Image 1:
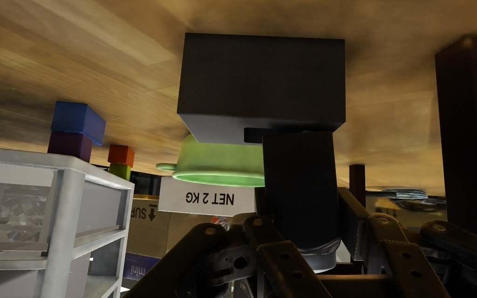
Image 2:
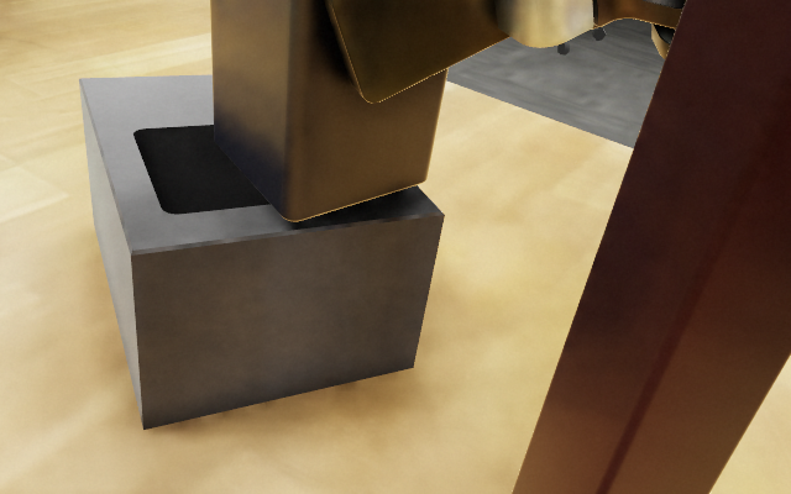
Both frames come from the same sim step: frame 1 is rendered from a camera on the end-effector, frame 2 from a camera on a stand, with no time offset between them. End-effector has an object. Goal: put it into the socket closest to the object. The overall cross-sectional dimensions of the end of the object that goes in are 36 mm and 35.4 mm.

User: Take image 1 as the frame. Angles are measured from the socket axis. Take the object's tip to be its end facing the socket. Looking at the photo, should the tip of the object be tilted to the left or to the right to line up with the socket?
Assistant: To the right.
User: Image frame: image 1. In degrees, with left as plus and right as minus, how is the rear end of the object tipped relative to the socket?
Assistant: -4.1°
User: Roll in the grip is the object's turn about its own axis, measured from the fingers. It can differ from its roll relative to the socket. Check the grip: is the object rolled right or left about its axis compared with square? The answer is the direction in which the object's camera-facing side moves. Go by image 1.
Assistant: left
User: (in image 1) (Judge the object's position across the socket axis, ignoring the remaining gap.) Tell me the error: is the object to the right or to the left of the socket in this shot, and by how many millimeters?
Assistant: To the right, 12 millimeters
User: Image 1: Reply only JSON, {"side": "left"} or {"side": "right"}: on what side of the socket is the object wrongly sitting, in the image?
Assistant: {"side": "right"}
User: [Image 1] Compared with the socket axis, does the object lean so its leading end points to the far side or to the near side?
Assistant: near side
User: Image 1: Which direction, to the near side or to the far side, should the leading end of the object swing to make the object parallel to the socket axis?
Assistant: far side
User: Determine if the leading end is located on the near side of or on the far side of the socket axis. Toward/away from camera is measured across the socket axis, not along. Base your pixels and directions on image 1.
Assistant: near side
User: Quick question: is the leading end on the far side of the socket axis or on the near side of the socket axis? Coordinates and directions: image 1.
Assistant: near side
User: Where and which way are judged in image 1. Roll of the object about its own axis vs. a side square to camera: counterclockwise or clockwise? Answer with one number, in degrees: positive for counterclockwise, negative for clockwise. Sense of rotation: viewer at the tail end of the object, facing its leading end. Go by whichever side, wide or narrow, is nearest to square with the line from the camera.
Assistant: +0.4
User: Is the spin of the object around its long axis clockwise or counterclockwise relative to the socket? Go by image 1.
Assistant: counterclockwise
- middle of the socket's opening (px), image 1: [275, 137]
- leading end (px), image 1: [296, 138]
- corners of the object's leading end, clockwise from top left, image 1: [261, 135], [333, 130], [327, 142], [268, 145]
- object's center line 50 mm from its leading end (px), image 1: [301, 230]
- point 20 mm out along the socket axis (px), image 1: [274, 169]
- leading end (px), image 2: [320, 160]
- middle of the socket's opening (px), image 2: [236, 161]
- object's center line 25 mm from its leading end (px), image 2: [327, 53]
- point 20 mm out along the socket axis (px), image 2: [238, 75]
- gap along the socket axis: 4 mm
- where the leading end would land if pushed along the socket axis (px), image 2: [318, 177]
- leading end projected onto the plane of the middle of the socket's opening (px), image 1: [297, 131]
